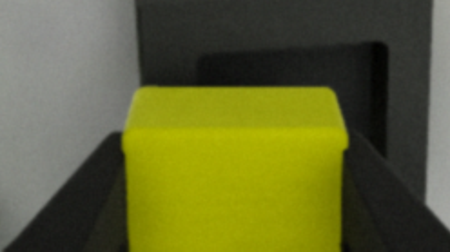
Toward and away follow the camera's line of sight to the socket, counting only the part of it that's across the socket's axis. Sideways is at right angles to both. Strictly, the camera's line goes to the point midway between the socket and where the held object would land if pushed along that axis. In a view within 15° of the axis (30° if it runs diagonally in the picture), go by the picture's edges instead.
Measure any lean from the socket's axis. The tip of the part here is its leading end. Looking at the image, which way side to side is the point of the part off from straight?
Right

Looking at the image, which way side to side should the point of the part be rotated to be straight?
Left

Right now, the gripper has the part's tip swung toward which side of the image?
Right

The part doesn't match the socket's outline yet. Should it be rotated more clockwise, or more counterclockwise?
It should be rotated more counterclockwise.

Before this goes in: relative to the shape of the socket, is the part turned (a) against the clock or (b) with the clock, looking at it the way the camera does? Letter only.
b

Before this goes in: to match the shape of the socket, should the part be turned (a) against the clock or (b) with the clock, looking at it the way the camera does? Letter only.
a

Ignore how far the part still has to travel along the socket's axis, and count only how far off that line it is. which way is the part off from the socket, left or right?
left

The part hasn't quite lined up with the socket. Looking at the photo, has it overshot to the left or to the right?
It has overshot to the left.

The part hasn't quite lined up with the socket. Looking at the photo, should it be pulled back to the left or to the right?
It should be pulled back to the right.
